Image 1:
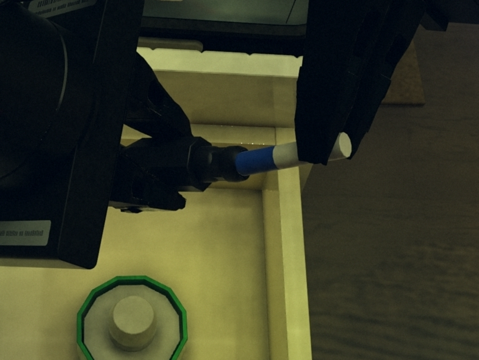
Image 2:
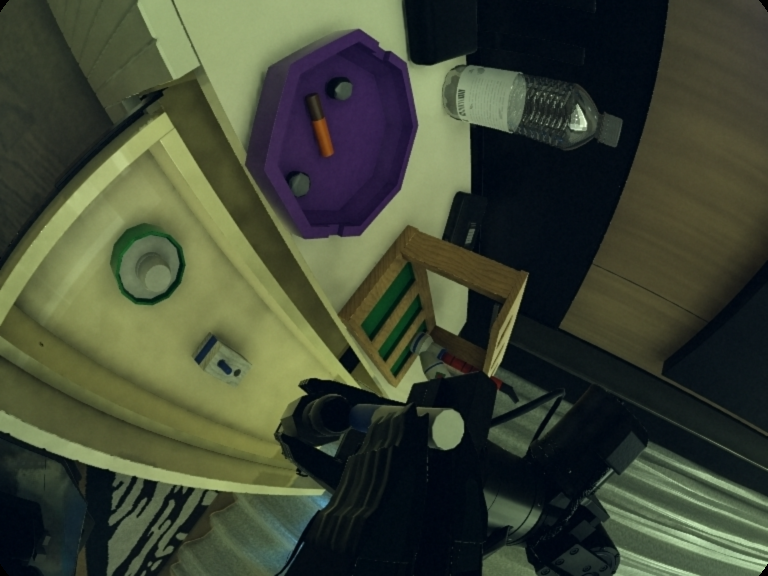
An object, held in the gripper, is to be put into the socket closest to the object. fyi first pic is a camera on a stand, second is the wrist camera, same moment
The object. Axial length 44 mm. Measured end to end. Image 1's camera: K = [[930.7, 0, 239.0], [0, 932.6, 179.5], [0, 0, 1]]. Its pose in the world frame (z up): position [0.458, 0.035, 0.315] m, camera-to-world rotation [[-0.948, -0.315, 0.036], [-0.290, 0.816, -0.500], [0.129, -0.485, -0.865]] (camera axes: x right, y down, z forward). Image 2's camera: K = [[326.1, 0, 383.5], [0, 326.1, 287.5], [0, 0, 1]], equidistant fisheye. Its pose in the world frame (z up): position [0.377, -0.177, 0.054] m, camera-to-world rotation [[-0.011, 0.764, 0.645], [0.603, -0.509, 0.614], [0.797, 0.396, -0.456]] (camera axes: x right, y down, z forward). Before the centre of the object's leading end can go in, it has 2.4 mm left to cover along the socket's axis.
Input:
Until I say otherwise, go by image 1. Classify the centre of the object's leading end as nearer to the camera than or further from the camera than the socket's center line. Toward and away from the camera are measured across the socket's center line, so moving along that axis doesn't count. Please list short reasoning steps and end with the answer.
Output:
Image 1: leading end at (240, 164), socket at (244, 164)
Image 2: leading end at (360, 417), socket at (336, 414)
Let g be the gap along the axis, d the offset away from image 1's camera, and s the offset downward in image 1
s ≈ 0.1 mm
In image 1 it looks -1.5 mm out along the axis: 0.87 g + 0.49 d = -1.5
In image 2 it looks 7.0 mm out along the axis: 0.32 g - 0.85 d + 0.41 s = 7.0
Solving: g = 2.4 mm, d = -7.3 mm
=> nearer
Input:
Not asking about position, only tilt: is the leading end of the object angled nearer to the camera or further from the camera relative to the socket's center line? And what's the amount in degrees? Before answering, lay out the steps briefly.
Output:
Leading end at (240, 164)
30 mm back along its center line: (310, 151)
If it were straight, that would be at (314, 164)
The difference has a component of 2.4 px nearer to the camera
At about 1.21 px/mm, that's 2.4 / 1.21 = 2.0 mm
Its back end leans asin(2.0 / 30) = 4° that way, so its leading end points further from the camera
=> 4 deg further
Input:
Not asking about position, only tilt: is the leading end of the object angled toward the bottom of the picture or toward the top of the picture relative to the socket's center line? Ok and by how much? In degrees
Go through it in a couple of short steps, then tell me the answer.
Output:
Leading end at (240, 164)
30 mm back along its center line: (310, 151)
If it were straight, that would be at (314, 164)
The difference has a component of 12.8 px toward the top of the picture
At about 2.84 px/mm, that's 12.8 / 2.84 = 4.5 mm
Its back end leans asin(4.5 / 30) = 9° that way, so its leading end points toward the bottom of the picture
=> 9 deg down
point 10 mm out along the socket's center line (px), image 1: (267, 164)
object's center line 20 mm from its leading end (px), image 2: (391, 422)
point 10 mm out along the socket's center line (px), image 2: (347, 411)
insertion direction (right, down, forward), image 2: [-0.44, 0.43, 0.79]
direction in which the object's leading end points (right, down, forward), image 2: [-0.48, 0.28, 0.83]
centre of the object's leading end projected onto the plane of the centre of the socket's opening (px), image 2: (357, 417)
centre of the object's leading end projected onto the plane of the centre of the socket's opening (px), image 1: (235, 164)
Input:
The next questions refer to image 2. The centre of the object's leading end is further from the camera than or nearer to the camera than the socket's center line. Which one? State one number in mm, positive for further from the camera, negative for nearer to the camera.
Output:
+6.7
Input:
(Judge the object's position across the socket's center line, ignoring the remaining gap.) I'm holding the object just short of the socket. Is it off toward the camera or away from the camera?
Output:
It's off away from the camera.
